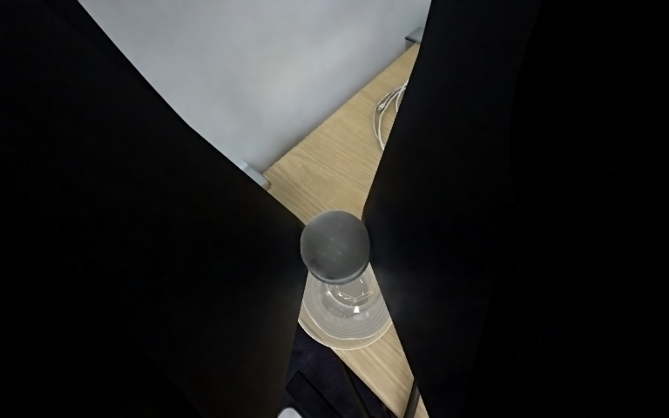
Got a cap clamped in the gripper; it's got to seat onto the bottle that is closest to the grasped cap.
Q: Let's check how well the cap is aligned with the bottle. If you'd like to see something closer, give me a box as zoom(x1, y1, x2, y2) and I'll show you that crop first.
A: zoom(250, 190, 390, 330)
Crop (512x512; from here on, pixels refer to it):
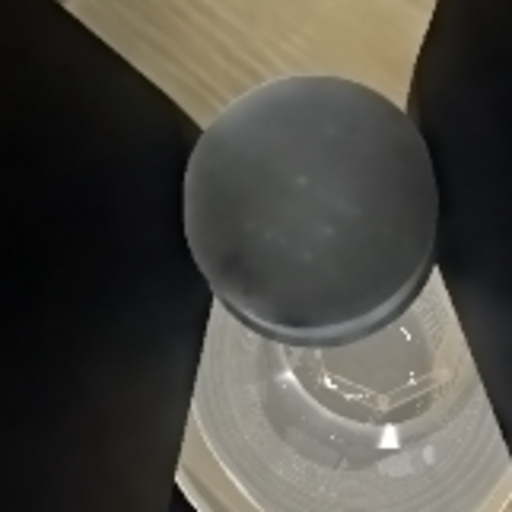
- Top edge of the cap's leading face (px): [316, 101]
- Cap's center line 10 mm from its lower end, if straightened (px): [315, 194]
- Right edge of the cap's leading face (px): [441, 214]
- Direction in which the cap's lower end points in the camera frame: [0.09, 0.41, 0.91]
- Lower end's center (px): [316, 216]
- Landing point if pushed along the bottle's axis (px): [317, 228]
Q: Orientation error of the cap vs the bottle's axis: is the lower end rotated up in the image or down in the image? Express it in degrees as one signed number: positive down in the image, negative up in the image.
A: 0
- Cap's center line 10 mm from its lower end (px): [309, 194]
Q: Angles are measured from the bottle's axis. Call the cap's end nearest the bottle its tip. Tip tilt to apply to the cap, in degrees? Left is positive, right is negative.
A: +4°
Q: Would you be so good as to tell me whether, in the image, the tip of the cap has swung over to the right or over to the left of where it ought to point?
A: It has swung 4° over to the right.
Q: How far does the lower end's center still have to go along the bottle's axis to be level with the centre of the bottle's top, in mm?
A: Can't tell exactly when looking along the axis: roughly 0 to 11 mm. A look from the side would settle it.
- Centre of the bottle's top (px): [381, 309]
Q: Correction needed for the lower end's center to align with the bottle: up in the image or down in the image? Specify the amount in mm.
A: Down, 9.6 mm
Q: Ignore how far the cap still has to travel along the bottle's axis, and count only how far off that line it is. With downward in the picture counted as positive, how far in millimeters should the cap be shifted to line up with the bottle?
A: +9.6 mm
